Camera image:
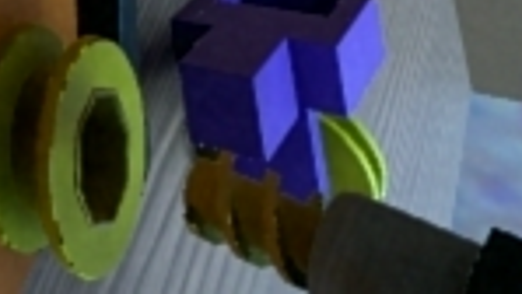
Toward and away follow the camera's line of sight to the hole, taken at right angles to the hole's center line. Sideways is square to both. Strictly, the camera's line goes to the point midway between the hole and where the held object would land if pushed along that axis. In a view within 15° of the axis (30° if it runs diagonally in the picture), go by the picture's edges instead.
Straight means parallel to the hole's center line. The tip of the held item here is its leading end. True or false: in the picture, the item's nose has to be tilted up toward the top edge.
False
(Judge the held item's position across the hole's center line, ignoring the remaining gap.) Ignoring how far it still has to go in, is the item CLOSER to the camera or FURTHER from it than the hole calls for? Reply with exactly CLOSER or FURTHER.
CLOSER
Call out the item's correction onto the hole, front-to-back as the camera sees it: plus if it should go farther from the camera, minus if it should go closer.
+4 mm
